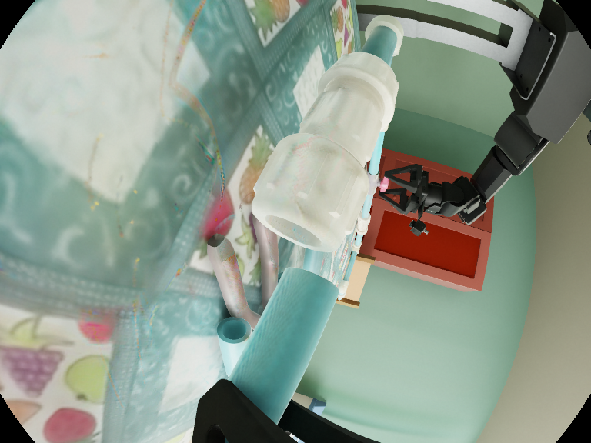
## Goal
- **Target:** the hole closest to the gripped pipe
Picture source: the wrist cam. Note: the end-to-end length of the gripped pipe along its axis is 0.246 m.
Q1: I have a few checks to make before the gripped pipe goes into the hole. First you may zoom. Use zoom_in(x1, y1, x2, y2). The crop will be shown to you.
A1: zoom_in(170, 143, 470, 443)
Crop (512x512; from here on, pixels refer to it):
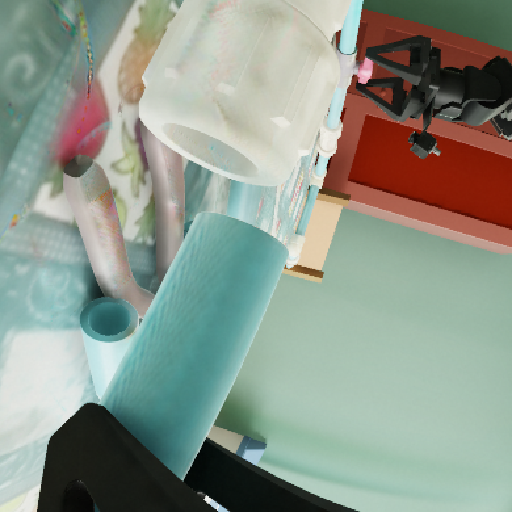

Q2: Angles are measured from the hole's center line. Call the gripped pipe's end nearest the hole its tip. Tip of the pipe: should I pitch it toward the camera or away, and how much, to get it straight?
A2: Toward, 10°

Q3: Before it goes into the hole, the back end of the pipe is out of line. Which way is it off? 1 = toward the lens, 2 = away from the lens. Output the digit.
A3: 1

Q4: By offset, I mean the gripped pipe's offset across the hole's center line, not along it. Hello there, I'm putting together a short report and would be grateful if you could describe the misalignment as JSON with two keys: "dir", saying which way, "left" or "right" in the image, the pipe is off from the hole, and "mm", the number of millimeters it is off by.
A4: {"dir": "right", "mm": 14}

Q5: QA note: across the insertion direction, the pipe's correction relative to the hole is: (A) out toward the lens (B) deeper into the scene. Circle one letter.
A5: A

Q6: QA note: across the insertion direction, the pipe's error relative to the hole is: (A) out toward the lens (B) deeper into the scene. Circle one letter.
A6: B
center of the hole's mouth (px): x=209, y=152
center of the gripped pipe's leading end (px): x=244, y=232
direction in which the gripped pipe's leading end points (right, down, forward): [0.42, -0.79, 0.45]
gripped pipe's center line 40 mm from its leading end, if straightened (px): x=162, y=399
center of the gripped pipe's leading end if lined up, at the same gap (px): x=184, y=202
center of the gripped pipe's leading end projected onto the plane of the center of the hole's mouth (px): x=266, y=182
